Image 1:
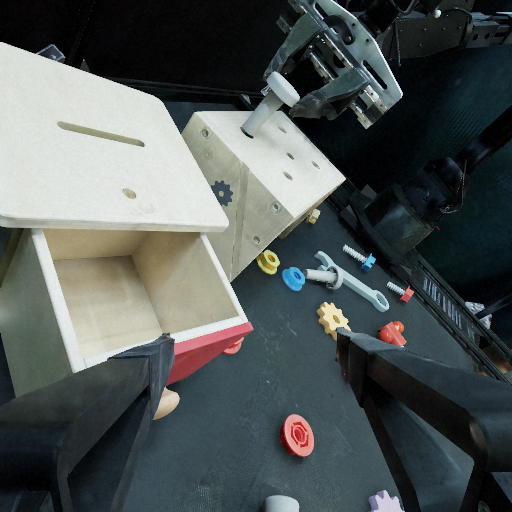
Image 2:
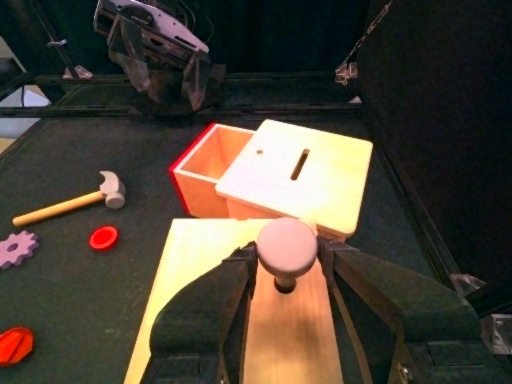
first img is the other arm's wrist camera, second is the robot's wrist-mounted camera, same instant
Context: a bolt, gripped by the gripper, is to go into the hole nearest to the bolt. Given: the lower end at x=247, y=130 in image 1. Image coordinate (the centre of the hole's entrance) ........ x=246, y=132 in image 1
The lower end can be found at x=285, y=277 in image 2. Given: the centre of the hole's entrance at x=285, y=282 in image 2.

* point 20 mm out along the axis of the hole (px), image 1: x=259, y=116
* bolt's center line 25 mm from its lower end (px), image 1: x=264, y=110
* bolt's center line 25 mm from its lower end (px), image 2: x=285, y=264
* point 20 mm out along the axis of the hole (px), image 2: x=286, y=270
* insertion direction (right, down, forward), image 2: [0.03, 0.67, 0.75]
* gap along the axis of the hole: 0.26 cm
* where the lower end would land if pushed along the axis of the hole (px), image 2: x=285, y=279
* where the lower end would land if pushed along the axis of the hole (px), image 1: x=245, y=132
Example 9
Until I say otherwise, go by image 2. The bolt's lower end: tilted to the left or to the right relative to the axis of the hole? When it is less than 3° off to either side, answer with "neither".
neither
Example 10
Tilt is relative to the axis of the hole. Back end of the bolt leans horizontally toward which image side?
Left
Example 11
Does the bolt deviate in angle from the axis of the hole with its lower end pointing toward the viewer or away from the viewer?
away
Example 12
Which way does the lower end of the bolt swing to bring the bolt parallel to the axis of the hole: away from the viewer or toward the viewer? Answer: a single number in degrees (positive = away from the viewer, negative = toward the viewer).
-3.8
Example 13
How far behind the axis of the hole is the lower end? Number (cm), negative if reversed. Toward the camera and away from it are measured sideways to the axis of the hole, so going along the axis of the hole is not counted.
0.23
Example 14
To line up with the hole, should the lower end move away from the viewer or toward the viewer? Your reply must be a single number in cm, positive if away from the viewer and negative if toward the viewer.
-0.23
